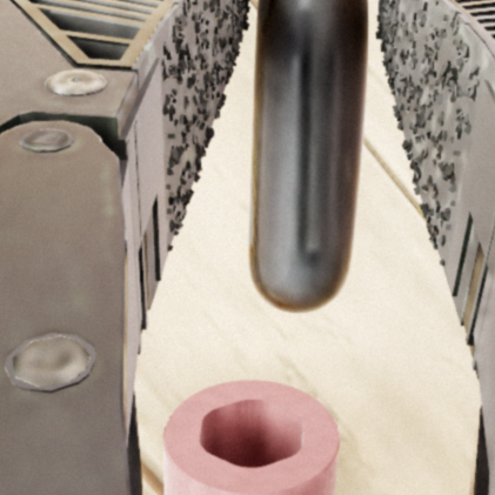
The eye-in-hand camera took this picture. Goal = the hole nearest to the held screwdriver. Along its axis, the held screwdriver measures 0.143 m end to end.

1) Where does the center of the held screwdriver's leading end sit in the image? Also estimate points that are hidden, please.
(296, 309)

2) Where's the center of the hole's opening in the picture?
(252, 431)

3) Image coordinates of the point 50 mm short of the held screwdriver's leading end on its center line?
(309, 36)

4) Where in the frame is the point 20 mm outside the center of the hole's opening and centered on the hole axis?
(255, 350)

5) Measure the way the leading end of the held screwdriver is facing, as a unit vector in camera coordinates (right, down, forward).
[-0.05, 0.95, 0.31]

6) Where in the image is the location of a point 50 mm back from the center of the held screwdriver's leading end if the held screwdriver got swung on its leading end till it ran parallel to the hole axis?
(313, 43)

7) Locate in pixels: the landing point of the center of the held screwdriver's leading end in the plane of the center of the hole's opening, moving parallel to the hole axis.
(288, 434)

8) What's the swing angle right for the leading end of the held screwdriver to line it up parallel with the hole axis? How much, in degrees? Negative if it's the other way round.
-1

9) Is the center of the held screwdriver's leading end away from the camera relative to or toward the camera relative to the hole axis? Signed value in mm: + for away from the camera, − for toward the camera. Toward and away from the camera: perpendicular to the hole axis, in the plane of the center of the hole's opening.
-0.3

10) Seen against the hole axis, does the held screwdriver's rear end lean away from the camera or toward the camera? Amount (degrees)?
away, 9°
